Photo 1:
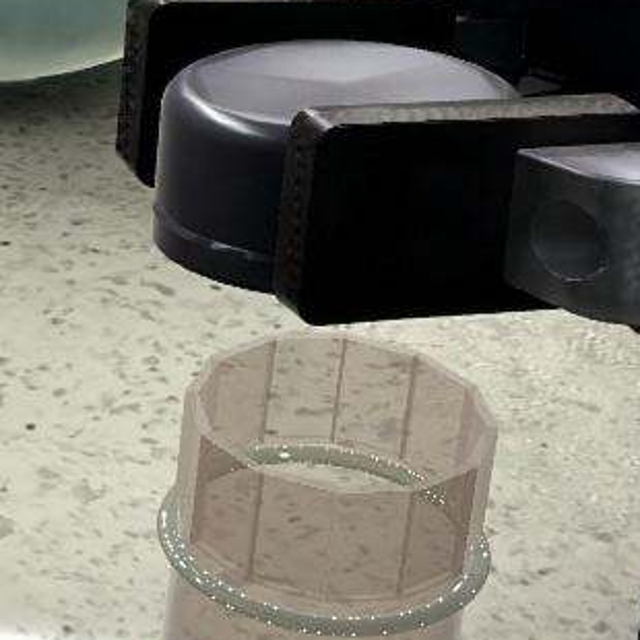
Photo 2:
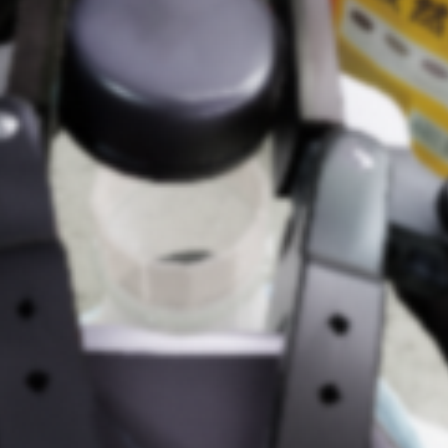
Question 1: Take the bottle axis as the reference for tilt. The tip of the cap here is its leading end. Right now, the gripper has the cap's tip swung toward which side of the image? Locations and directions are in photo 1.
Right

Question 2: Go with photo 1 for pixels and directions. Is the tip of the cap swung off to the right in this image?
Yes.

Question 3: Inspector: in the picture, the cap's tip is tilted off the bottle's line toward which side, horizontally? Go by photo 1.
Right

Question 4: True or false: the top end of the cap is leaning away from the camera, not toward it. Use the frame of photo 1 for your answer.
True

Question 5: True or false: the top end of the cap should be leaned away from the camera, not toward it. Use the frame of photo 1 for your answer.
False

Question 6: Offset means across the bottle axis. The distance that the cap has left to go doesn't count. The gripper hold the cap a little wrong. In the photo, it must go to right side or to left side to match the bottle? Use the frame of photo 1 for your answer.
Right side

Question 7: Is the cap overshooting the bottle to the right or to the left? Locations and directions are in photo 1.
left

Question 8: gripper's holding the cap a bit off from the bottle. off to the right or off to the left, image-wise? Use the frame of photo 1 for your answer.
to the left

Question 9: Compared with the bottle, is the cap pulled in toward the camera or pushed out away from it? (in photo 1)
Pulled in

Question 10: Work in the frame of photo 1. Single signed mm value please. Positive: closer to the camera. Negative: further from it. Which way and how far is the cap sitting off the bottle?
4.1

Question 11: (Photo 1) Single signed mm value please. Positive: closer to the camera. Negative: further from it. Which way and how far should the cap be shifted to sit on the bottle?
-4.1
